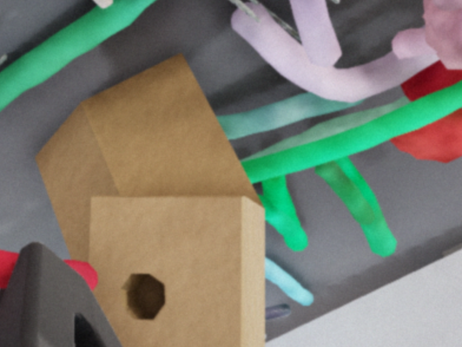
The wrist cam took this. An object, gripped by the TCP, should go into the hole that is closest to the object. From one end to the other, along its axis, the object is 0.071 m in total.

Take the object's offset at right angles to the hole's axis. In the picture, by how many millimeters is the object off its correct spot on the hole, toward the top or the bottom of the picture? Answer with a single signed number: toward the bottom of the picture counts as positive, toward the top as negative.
-2.2 mm

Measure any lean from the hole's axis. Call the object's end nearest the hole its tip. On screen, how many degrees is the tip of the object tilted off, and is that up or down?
1.7°, down

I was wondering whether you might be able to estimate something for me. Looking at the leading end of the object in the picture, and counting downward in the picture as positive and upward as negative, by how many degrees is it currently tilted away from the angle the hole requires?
+1.7°

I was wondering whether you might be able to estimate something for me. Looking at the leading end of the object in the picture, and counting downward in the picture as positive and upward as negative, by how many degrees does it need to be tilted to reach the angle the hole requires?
-1.7°

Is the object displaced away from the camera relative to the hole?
Yes

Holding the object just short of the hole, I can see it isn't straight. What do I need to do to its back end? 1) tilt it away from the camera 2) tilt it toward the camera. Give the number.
2

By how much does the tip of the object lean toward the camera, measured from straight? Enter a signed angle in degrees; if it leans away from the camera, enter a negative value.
10.5°
